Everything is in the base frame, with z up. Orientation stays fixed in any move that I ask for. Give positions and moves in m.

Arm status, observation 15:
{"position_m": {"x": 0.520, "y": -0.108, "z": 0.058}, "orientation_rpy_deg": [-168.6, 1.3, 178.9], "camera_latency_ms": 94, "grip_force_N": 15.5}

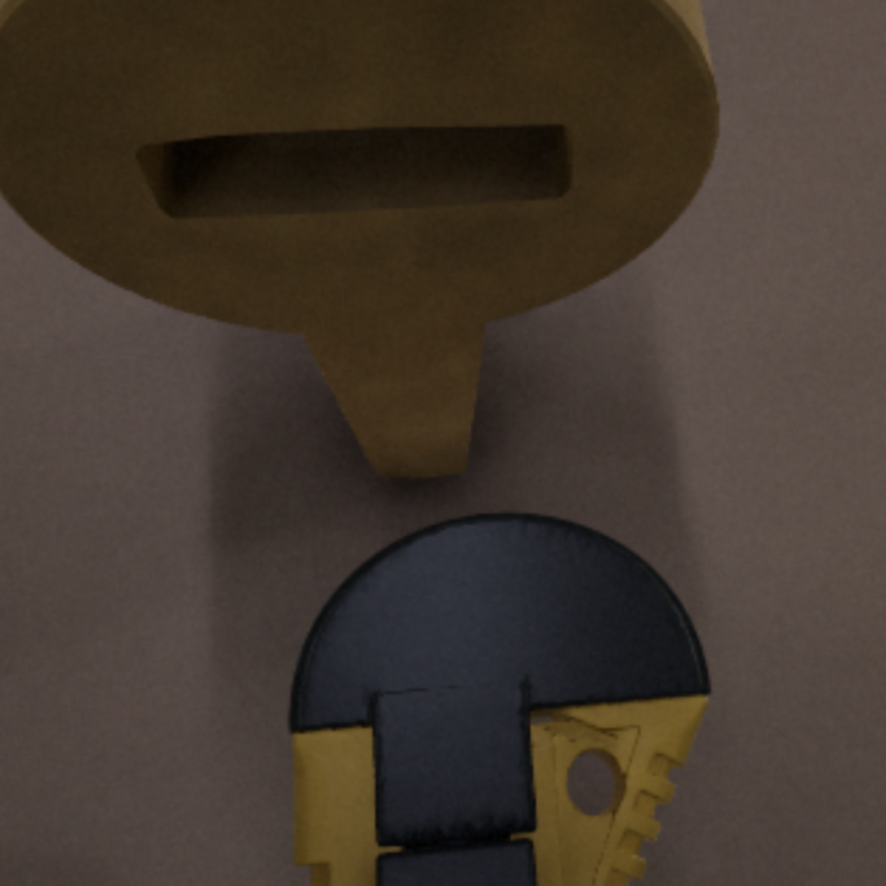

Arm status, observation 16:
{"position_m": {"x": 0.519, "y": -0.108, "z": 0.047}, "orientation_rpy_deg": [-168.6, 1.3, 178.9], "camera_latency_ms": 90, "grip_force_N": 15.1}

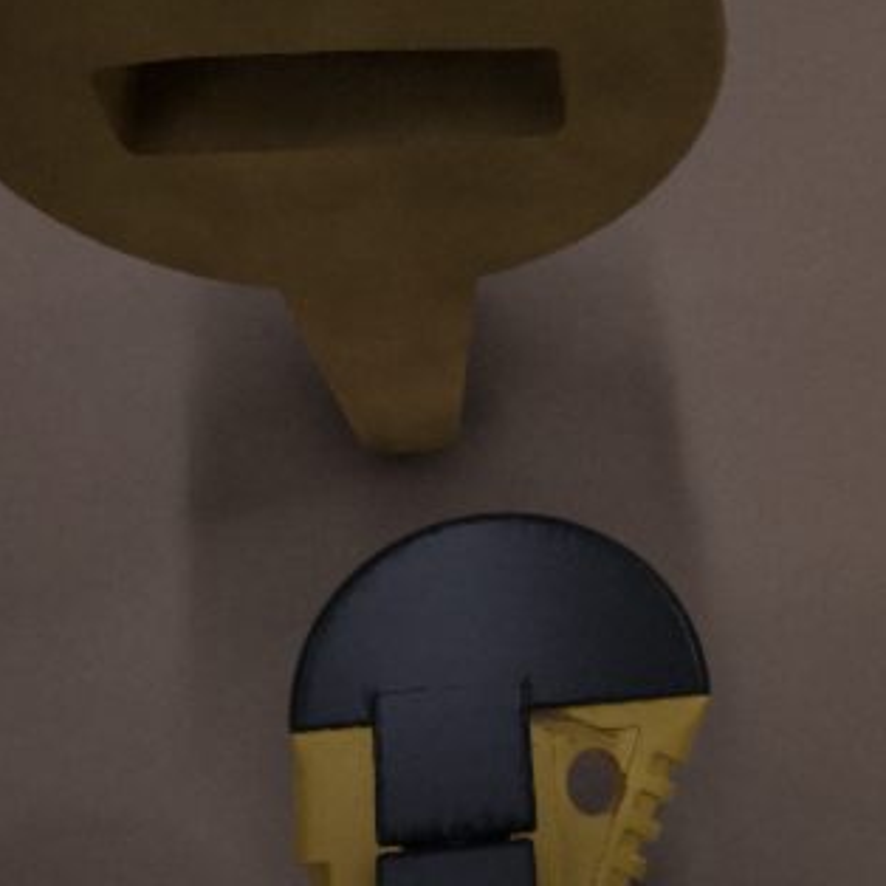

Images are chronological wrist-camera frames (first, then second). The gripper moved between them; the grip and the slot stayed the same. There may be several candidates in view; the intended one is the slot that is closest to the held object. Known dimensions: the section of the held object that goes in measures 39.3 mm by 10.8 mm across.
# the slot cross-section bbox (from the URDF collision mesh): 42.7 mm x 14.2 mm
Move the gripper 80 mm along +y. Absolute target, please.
{"x": 0.519, "y": -0.028, "z": 0.047}
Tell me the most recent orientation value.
[-168.6, 1.3, 178.9]
